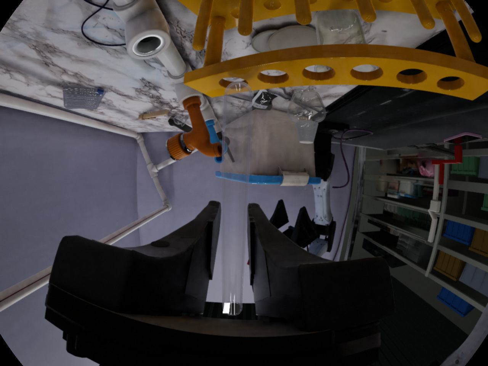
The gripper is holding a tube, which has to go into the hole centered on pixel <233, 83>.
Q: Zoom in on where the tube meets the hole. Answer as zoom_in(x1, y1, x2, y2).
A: zoom_in(160, 20, 310, 170)
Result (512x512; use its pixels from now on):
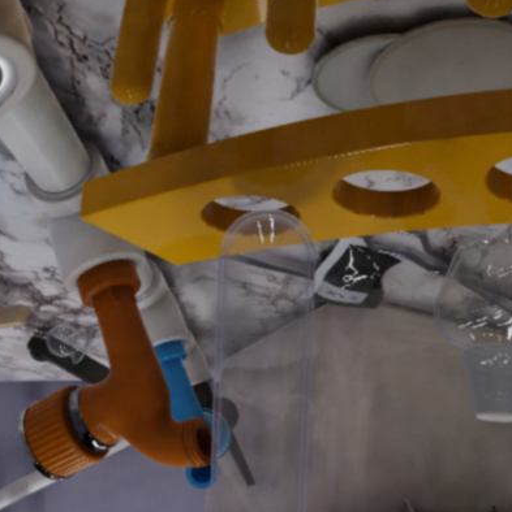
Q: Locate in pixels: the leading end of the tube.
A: (269, 210)
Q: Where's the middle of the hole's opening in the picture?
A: (250, 217)
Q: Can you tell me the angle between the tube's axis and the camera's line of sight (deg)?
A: 73°
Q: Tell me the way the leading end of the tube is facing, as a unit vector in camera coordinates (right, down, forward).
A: [0.04, -0.97, -0.22]
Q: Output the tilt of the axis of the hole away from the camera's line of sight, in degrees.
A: 65°
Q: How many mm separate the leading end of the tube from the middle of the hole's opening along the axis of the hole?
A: 4.0 mm
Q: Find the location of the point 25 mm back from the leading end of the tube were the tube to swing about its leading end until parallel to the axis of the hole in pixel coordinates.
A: (263, 323)
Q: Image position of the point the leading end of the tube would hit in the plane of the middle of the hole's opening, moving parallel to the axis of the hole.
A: (270, 193)
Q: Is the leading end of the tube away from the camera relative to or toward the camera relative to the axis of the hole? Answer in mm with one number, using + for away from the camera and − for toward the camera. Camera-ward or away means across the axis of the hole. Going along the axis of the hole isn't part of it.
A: -12.7
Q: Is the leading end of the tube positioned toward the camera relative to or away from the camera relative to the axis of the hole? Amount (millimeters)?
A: toward, 12.7 mm
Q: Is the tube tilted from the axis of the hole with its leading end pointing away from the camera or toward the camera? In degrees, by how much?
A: toward, 9°
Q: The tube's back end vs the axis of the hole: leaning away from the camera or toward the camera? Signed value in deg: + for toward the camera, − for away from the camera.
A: -9
